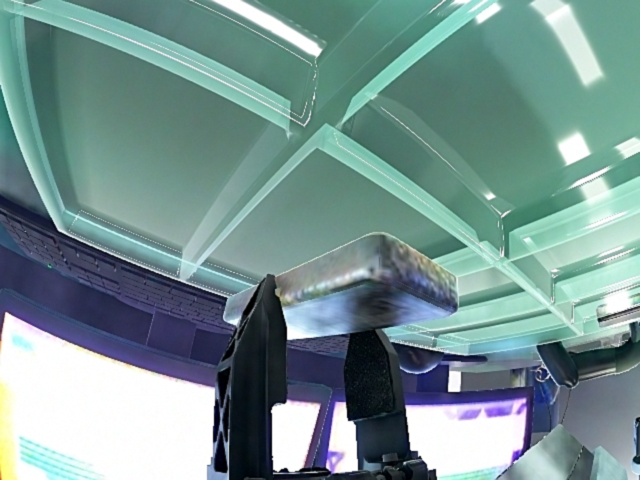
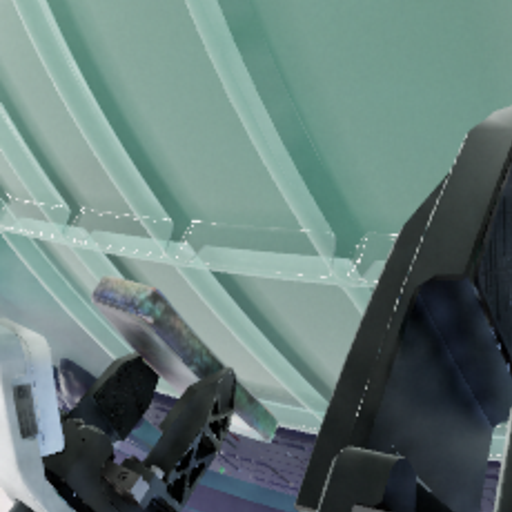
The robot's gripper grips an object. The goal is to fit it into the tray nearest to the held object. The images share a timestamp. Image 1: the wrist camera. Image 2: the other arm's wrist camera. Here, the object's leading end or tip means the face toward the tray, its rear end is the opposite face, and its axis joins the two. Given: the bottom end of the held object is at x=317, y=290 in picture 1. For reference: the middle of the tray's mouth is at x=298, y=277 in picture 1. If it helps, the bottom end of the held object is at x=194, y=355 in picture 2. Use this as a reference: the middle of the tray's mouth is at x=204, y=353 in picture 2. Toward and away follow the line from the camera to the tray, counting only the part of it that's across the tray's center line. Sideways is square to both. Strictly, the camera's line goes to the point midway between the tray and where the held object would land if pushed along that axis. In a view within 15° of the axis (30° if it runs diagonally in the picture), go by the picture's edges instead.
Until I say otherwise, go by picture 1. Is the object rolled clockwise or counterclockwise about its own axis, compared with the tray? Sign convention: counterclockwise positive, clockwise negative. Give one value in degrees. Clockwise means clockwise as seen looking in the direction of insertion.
-2
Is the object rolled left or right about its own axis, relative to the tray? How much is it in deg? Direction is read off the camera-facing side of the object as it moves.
Right, 2°
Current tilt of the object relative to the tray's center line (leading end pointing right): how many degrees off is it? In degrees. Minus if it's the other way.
0
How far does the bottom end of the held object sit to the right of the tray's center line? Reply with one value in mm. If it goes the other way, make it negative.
+9.5
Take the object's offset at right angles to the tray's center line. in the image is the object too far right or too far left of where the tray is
too far right
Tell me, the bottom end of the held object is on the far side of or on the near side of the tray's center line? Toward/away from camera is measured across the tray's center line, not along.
Near side
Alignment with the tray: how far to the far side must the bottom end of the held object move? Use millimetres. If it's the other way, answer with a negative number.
+6.4
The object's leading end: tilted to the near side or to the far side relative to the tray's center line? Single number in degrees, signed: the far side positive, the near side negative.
+1
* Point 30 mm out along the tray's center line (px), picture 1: x=288, y=340
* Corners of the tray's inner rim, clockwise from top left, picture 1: x=315, y=146, x=491, y=264, x=294, y=315, x=185, y=280
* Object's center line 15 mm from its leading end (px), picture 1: x=313, y=323
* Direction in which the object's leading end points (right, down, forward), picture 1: [0.13, -0.87, 0.48]
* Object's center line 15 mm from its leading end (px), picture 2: x=182, y=380
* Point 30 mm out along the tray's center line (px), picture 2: x=183, y=404
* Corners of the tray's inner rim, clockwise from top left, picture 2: x=71, y=246, x=173, y=265, x=334, y=433, x=228, y=409
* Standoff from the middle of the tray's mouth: 7.0 mm
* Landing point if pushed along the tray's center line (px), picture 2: x=199, y=343
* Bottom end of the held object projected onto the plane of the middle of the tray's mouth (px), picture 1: x=319, y=275
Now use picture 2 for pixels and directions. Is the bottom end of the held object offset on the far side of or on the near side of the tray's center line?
Near side
